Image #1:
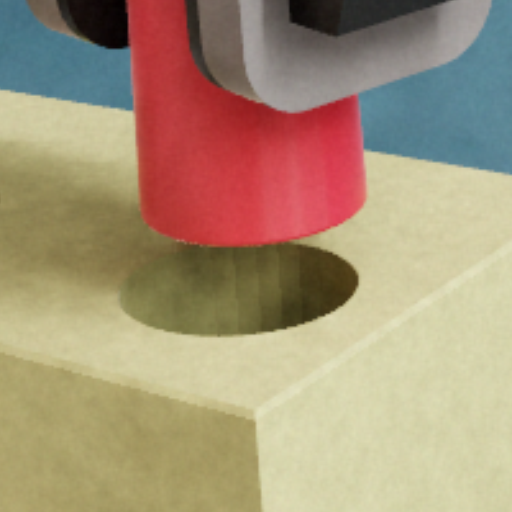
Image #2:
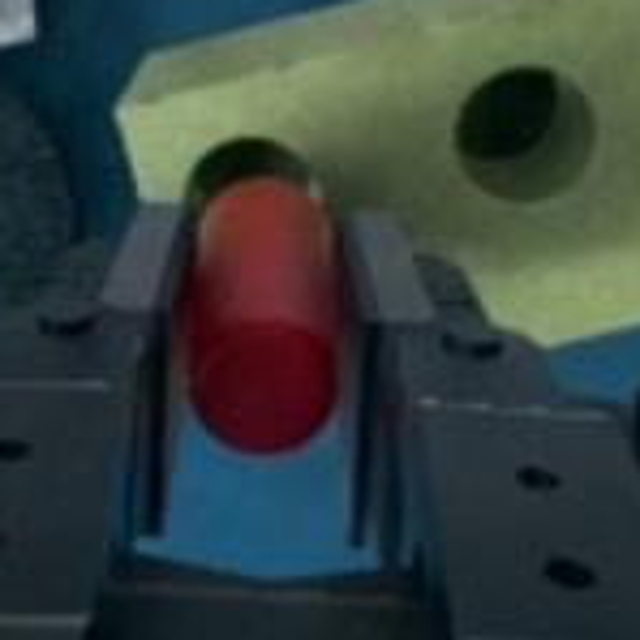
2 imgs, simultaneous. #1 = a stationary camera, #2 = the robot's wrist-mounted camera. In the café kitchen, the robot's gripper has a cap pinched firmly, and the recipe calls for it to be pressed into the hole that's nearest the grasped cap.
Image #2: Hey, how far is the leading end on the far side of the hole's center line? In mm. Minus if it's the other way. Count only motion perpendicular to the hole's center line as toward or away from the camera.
+3.5
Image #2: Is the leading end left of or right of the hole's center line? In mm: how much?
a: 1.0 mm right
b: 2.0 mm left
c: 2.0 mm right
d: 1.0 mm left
c
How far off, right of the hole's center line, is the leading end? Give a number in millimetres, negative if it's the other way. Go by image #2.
+2.0
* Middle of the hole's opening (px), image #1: (237, 286)
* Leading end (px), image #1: (253, 204)
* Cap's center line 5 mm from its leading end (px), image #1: (248, 143)
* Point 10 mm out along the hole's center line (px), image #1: (228, 163)
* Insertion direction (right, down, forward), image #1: [0.10, 0.91, 0.40]
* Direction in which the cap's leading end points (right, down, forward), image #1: [0.11, 0.91, 0.40]
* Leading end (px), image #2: (264, 241)
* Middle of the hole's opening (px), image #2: (250, 203)
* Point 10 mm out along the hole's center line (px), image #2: (249, 227)
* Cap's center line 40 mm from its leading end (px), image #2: (263, 376)
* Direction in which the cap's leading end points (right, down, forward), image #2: [0.02, -0.20, 0.98]
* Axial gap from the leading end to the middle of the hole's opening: 5.2 mm
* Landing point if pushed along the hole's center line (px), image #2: (264, 229)
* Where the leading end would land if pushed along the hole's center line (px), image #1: (258, 266)
